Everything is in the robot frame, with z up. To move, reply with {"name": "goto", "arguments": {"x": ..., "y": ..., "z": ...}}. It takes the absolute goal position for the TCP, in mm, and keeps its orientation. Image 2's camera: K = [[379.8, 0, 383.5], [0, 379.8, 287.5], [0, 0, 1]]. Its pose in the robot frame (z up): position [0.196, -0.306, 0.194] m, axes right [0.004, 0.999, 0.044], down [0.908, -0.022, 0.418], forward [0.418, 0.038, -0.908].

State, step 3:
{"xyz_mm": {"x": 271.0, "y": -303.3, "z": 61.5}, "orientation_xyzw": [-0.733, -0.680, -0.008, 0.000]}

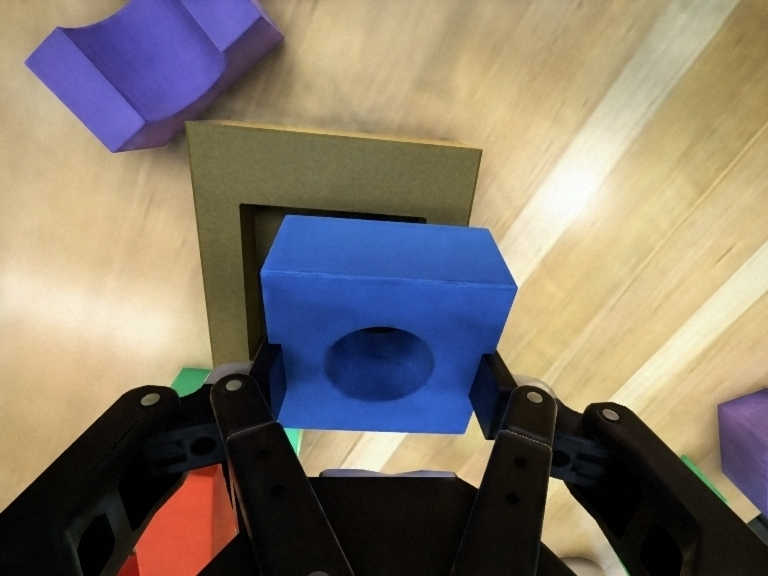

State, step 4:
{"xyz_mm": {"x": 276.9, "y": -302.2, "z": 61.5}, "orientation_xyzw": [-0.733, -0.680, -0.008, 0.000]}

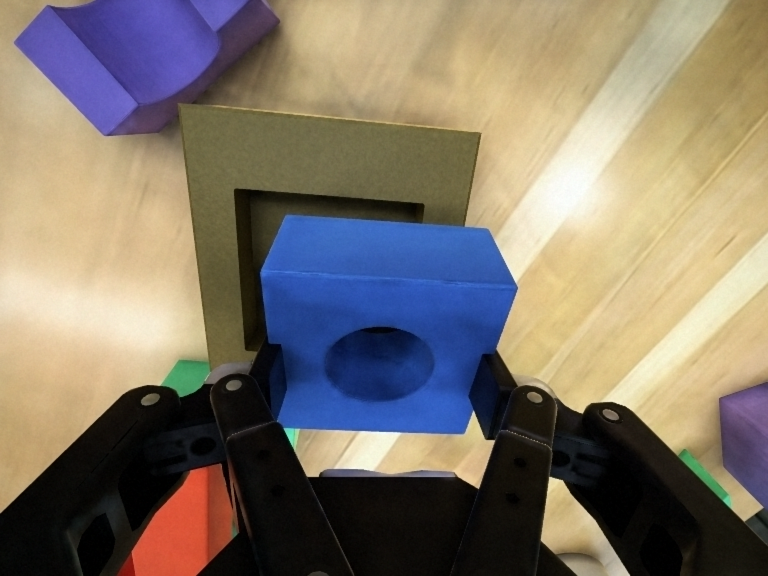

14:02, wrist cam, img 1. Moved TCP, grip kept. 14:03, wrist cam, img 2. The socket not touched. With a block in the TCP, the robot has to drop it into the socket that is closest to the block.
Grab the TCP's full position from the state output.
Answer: {"x": 276.9, "y": -302.2, "z": 61.5}
